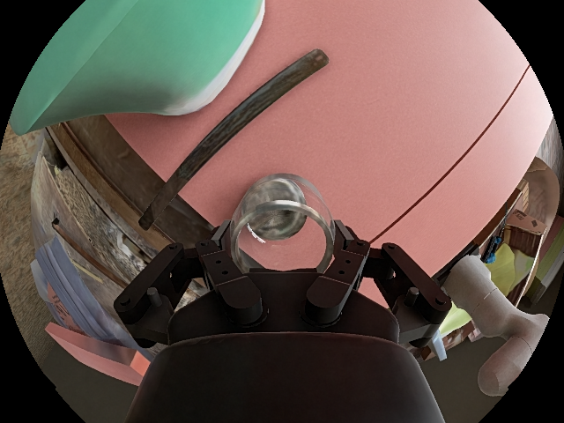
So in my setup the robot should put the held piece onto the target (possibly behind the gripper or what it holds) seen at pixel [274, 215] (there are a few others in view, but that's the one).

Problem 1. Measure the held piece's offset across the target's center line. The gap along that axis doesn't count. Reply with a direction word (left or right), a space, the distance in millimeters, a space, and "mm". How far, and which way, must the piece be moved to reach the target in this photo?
left 8 mm

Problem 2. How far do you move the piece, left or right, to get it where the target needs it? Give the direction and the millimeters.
8 mm left

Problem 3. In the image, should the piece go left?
Yes

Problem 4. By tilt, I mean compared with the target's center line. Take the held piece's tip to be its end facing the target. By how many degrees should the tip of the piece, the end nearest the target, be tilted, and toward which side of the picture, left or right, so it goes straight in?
2° to the left

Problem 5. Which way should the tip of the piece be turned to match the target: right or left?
Left

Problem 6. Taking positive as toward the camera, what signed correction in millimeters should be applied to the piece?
-12 mm

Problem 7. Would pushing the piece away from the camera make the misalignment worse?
No

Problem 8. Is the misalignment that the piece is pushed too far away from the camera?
No

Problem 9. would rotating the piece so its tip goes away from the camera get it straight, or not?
no

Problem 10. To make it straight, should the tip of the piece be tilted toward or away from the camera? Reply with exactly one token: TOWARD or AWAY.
TOWARD
